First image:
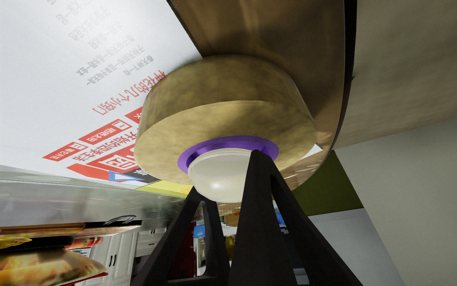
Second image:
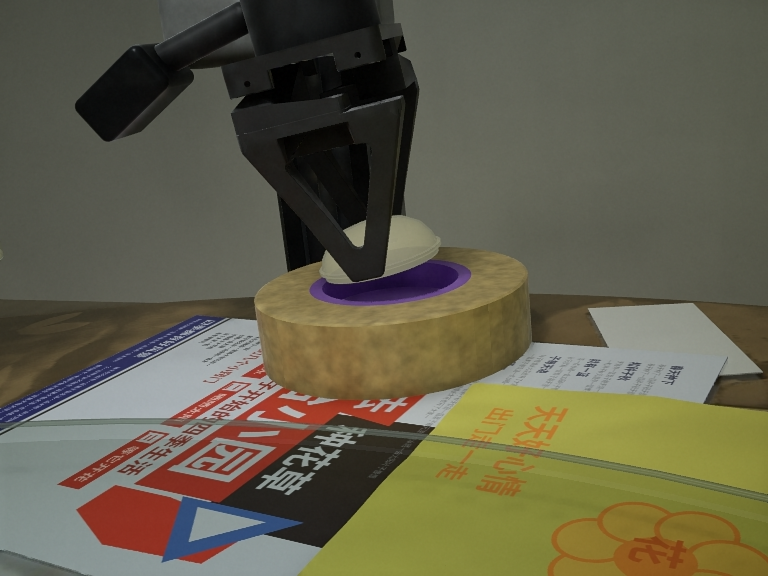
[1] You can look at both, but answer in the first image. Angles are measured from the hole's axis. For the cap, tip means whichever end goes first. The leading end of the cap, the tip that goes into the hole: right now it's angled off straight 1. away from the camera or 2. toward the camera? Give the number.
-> 1
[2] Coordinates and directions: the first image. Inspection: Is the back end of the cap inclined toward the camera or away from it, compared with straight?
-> The back end is inclined 7° toward the camera.
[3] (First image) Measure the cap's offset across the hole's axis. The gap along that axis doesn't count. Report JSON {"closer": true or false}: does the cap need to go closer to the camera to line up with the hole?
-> {"closer": false}
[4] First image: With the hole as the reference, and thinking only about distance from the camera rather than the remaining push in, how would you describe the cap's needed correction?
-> Further from the camera
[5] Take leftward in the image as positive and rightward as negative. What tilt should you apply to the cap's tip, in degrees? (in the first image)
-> 6°
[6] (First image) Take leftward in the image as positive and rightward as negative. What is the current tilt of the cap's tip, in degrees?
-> -6°
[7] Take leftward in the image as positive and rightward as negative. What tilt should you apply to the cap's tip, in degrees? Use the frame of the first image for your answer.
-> 6°
